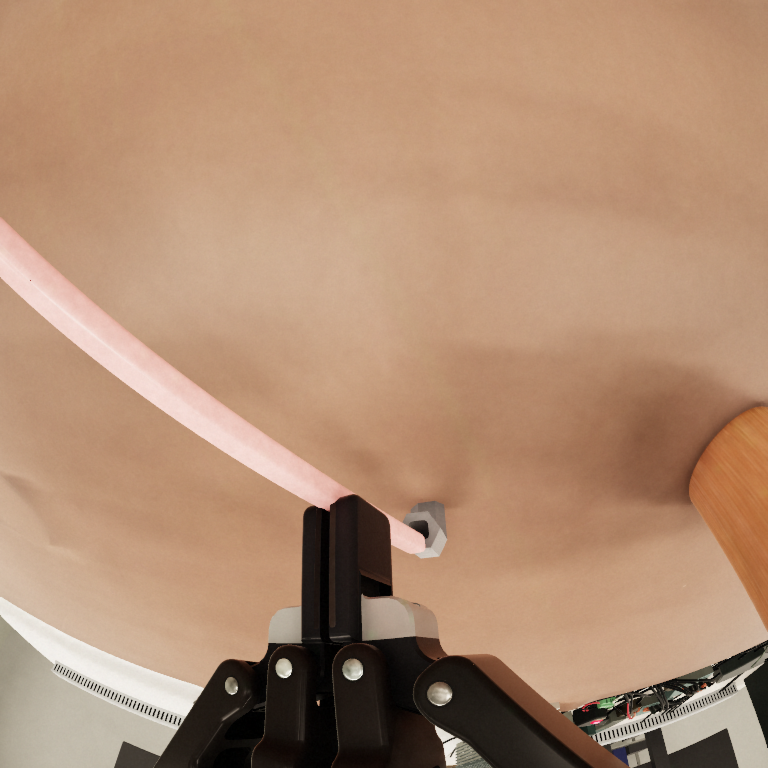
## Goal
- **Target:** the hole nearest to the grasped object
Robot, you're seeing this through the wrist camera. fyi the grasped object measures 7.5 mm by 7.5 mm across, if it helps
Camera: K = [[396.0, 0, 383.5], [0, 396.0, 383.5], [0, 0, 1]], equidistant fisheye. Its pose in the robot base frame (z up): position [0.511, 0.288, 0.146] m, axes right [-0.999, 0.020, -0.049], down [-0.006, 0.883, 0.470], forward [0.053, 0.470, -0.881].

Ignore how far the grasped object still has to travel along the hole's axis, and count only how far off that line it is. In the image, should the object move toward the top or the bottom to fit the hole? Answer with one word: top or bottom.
top
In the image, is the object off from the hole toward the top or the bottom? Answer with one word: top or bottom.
bottom
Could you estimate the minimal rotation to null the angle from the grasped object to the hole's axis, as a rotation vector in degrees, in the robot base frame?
[-4, -8, -11]
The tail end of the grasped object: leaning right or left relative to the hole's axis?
Left
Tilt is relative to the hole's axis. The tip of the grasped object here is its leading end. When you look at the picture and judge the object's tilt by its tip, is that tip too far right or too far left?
The tip is too far right.
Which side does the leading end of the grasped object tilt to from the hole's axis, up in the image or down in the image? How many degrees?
Down, 5 degrees
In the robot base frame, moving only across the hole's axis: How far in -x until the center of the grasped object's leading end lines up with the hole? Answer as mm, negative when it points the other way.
-0.1
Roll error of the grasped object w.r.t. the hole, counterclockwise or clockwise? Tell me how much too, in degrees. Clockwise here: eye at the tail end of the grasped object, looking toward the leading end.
Counterclockwise, 2 degrees
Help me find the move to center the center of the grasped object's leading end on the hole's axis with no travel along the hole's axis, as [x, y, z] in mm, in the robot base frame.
[0.1, -3.2, -5.4]
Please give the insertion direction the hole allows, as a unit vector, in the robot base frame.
[-0.19, 0.84, -0.50]
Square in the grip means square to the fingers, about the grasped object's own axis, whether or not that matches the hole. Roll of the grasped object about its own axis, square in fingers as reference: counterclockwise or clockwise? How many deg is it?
Clockwise, 2 degrees
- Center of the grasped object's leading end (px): (418, 545)
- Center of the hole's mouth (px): (418, 530)
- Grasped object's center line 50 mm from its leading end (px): (352, 509)
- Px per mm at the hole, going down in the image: 2.4
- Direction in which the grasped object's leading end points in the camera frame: [0.45, 0.54, 0.71]
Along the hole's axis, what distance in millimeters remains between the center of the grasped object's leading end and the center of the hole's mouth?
Unclear from nearly end-on: roughly 0 to 13 mm. A look from the side would settle it.
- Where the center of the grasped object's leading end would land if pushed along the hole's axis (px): (418, 545)
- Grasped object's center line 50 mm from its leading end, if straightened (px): (391, 521)
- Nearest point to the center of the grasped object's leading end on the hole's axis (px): (418, 529)
